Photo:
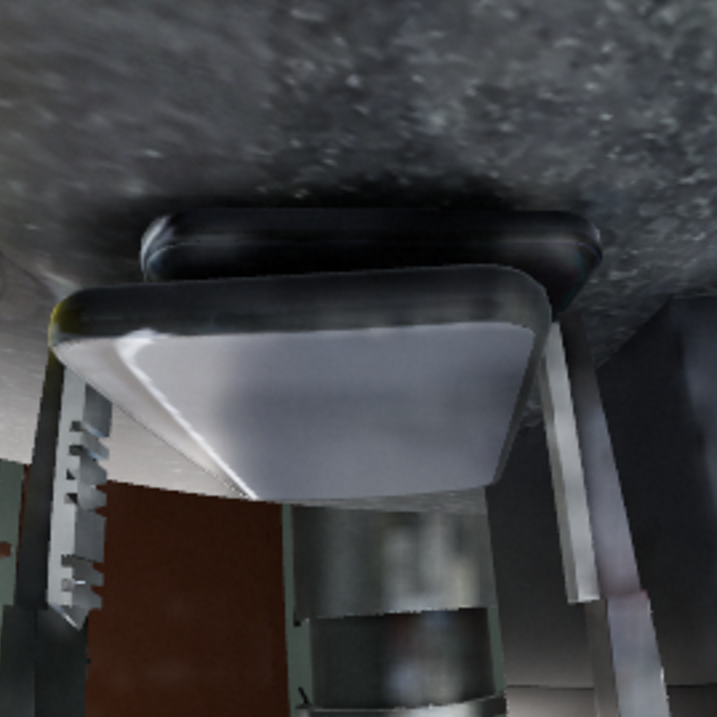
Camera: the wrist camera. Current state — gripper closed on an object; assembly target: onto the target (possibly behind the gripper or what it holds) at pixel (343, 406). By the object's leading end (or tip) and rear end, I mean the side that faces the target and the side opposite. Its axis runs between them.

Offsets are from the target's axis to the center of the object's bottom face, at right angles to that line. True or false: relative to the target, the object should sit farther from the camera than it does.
True
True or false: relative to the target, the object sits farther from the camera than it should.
False
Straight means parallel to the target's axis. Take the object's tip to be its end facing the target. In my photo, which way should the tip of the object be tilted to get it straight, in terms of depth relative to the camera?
Away from the camera
